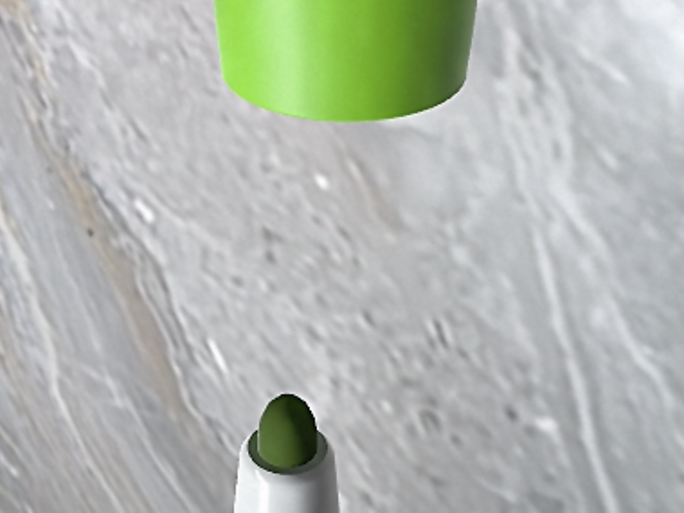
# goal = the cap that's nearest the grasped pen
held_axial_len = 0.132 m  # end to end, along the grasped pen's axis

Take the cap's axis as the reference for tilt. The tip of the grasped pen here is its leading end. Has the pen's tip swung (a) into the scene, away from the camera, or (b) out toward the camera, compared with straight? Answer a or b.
b

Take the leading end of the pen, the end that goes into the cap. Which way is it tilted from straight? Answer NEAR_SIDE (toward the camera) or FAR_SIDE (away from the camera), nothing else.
NEAR_SIDE

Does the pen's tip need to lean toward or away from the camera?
It needs to lean away from the camera.

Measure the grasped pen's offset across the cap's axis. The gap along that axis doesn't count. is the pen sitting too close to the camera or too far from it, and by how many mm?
too close to the camera, 8.5 mm

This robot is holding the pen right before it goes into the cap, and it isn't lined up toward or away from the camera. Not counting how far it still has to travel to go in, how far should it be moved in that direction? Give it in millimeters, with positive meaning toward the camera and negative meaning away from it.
-8.5 mm

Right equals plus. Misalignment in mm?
-2.3 mm

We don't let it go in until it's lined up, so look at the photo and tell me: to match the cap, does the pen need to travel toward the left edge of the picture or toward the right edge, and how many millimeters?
Toward the right edge, 2.3 mm
